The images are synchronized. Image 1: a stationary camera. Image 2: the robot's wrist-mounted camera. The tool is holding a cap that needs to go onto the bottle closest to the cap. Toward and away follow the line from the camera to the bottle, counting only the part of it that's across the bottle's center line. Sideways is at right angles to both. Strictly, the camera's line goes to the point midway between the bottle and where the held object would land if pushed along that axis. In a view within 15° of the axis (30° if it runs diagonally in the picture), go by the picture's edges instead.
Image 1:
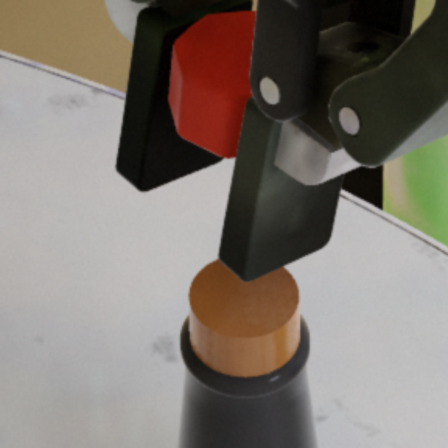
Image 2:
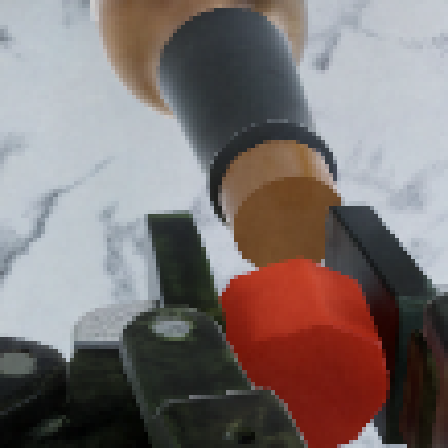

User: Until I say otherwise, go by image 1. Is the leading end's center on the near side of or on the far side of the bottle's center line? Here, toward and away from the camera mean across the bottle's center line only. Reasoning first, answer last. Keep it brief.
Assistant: Image 1: leading end at (238, 111), bottle at (244, 295)
Image 2: leading end at (284, 331), bottle at (290, 226)
Let g be the gap along the axis, d the offset away from image 1's camera, and s the offset to the right in image 1
s ≈ -0.8 mm
In image 1 it looks 32.1 mm out along the axis: 0.66 g + 0.76 d = 32.1
In image 2 it looks 13.5 mm out along the axis: 0.6 g - 0.71 d - 0.38 s = 13.5
Solving: g = 35.5 mm, d = 11.4 mm
Answer: far side

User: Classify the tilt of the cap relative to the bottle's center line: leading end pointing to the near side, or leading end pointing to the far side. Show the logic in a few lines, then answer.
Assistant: Leading end at (238, 111)
10 mm back along its center line: (241, 68)
If it were straight, that would be at (238, 70)
The difference has a component of 2.1 px to the far side
At about 4.08 px/mm, that's 2.1 / 4.08 = 0.5 mm
Its rear end leans asin(0.5 / 10) = 3° that way, so its leading end points to the near side
Answer: near side

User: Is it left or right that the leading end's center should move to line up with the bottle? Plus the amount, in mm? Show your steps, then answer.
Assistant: Leading end at (238, 111), bottle at (244, 295)
Gap along the axis ≈ 35.8 mm
Pushed straight on, it lands at (239, 248)
Its miss has a component of 4.2 px left
Scale that way ≈ 5.5 px/mm
Offset = 4.2 / 5.5 = 0.8 mm
Answer: 0.8 mm right
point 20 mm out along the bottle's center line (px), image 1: (243, 221)
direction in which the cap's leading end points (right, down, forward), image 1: [-0.11, 0.71, 0.70]
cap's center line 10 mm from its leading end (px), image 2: (299, 375)
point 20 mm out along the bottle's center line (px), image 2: (317, 297)
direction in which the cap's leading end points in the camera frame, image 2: [-0.06, -0.50, 0.86]
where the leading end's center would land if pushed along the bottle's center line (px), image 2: (239, 195)

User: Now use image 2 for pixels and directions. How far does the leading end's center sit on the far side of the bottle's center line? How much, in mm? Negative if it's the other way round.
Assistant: -9.5

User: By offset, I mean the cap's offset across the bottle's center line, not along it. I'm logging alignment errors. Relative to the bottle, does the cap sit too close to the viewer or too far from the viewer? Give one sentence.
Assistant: It sits too close to the viewer.
